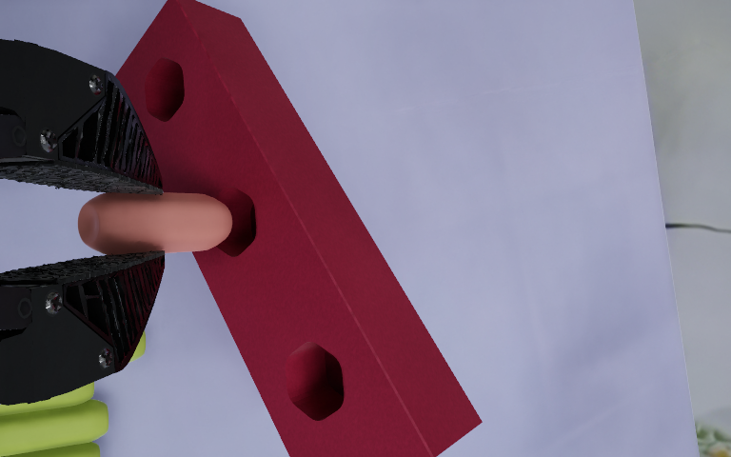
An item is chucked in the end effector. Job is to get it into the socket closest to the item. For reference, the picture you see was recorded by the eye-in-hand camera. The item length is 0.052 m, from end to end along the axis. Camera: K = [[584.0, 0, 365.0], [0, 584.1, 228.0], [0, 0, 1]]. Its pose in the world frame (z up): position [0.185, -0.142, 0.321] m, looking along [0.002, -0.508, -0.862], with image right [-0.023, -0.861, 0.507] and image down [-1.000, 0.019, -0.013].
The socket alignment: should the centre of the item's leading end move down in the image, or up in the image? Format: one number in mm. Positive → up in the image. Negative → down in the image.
0
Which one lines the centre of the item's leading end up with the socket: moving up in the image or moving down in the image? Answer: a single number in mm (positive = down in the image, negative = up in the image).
0
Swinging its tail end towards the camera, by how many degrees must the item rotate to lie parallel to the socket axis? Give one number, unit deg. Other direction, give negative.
+1
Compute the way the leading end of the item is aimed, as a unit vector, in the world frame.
[0.01, -0.91, -0.42]
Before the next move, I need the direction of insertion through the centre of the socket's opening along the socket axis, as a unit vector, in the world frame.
[0.00, -0.90, -0.44]
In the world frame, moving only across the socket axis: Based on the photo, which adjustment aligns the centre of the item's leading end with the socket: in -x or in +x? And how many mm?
0 mm
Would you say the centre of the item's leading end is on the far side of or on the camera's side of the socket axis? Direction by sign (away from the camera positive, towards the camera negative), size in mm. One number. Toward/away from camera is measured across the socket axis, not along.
+4
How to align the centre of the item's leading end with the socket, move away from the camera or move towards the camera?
Towards
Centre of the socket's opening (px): (231,221)
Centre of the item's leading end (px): (220,221)
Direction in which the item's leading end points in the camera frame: [0.57, -0.02, 0.82]
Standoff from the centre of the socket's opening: 2 mm
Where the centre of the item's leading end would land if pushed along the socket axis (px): (224,221)
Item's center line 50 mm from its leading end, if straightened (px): (97,222)
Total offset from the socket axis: 4 mm
